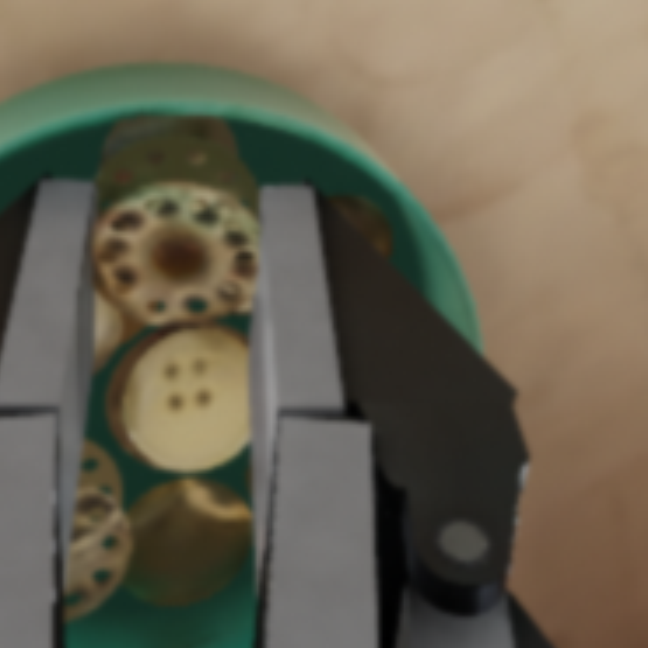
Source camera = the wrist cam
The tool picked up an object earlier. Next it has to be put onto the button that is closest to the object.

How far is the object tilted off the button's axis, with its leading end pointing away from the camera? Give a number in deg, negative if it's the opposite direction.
-9
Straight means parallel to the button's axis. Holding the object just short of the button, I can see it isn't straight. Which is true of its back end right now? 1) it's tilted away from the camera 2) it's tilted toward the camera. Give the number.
1
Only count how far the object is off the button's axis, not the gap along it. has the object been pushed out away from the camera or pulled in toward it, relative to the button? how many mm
pushed out away from the camera, 1.6 mm
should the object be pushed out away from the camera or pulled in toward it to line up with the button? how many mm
pulled in toward the camera, 1.6 mm
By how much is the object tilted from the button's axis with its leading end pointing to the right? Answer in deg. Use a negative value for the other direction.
13
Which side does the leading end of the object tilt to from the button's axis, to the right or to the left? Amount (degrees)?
Right, 13°
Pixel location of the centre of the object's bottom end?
[175, 204]
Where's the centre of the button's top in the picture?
[170, 167]
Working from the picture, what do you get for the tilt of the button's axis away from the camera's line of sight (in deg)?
22°
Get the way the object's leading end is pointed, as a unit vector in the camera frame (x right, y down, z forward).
[-0.08, -0.44, 0.89]
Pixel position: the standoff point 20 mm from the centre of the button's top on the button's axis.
[194, 230]
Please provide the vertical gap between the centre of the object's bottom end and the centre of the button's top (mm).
7.9 mm
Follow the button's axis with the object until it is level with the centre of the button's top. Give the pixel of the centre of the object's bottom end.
[167, 180]
